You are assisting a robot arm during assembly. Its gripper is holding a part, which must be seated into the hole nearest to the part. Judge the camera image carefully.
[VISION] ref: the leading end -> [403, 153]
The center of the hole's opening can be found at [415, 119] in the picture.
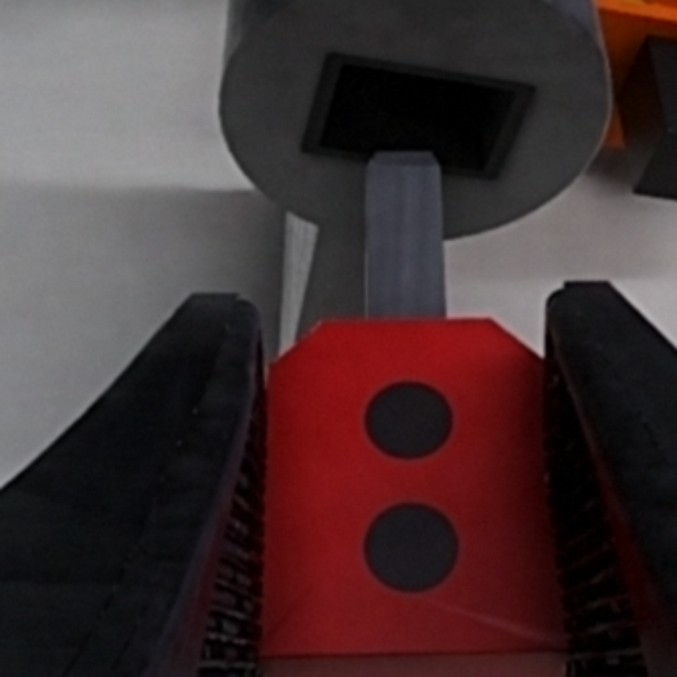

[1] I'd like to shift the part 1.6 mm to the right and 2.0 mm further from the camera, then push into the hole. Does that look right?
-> No. Roll the part 14° clockwise, as seen from its rear end. Then make that move, and slide it straight in.
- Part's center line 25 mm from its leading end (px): [406, 343]
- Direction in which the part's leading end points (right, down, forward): [-0.02, -0.73, 0.68]
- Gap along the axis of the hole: 7.3 mm
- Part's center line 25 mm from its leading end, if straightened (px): [409, 338]
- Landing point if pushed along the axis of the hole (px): [401, 107]
